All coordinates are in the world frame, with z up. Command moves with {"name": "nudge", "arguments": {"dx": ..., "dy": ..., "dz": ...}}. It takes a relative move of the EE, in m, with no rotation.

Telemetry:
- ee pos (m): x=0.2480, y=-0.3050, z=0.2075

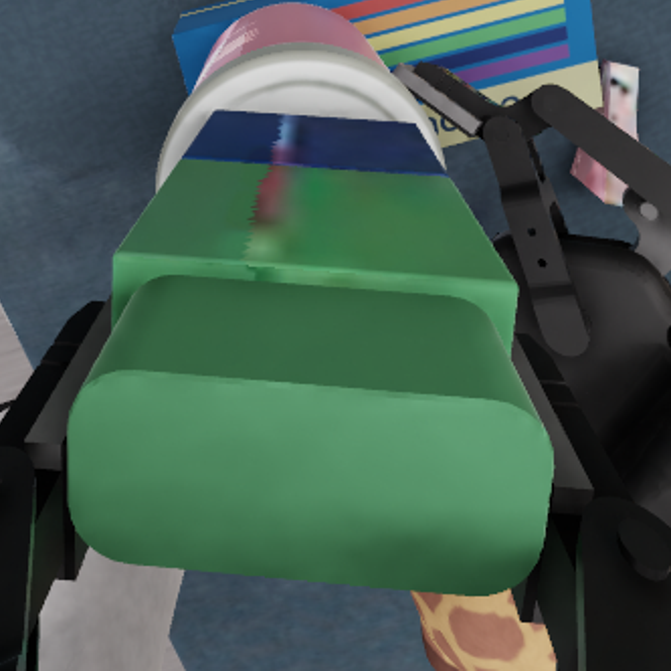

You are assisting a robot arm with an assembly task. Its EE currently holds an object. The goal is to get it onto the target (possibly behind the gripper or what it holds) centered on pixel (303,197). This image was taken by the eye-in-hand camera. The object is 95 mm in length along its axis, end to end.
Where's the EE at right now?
x=0.2480, y=-0.3050, z=0.2075

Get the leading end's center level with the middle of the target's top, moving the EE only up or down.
{"name": "nudge", "arguments": {"dx": 0.0000, "dy": 0.0000, "dz": -0.0068}}
